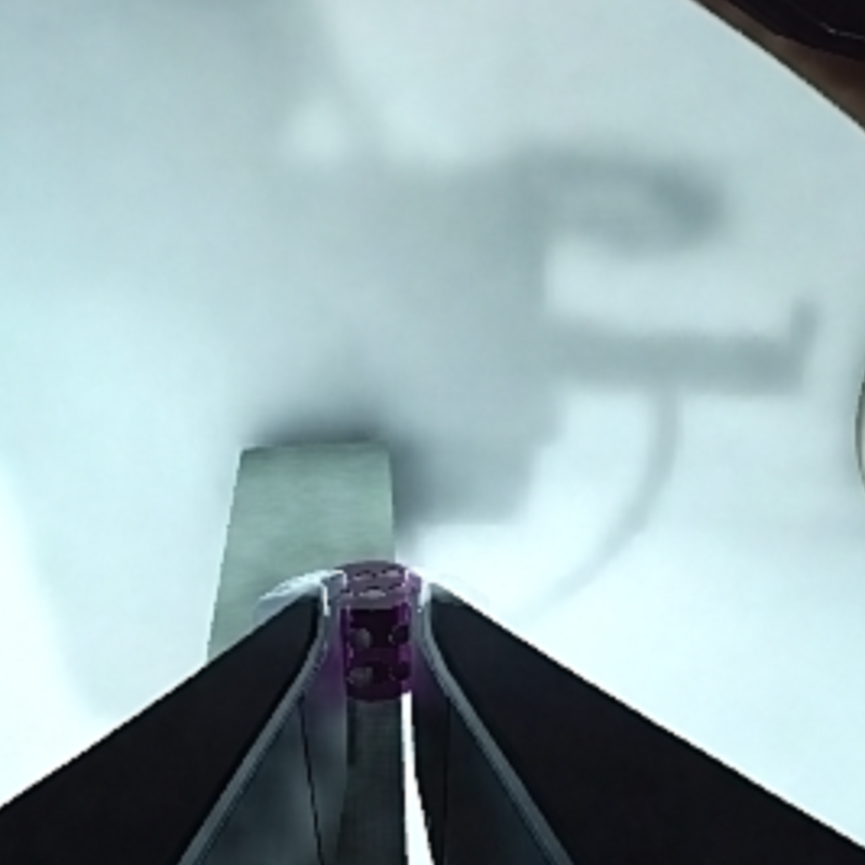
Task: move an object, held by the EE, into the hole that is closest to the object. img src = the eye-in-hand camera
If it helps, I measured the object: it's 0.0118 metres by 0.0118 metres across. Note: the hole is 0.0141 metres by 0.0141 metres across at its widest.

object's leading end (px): (373, 672)
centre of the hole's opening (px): (299, 720)
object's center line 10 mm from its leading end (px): (370, 598)
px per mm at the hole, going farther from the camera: 6.3
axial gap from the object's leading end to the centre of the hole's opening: 4.9 mm
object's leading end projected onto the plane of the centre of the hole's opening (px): (375, 699)
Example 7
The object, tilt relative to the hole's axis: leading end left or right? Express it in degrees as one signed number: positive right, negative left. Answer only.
-1
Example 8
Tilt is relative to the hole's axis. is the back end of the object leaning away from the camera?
yes
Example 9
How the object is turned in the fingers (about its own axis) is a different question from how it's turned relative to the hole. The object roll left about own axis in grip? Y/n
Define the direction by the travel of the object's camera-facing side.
no
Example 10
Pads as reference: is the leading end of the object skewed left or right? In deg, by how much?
0 deg
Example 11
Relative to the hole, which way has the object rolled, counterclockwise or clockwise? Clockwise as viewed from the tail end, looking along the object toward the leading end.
counterclockwise
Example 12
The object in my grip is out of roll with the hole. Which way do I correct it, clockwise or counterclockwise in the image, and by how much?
Clockwise, by 11°.
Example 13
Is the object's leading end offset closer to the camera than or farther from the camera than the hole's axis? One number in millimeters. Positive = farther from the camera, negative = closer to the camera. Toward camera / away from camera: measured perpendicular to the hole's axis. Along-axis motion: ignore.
2.1
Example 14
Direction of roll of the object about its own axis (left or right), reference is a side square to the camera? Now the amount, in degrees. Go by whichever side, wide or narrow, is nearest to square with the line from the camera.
9 deg right
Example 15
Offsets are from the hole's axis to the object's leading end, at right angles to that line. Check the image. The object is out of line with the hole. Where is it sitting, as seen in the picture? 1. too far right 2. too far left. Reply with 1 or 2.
1
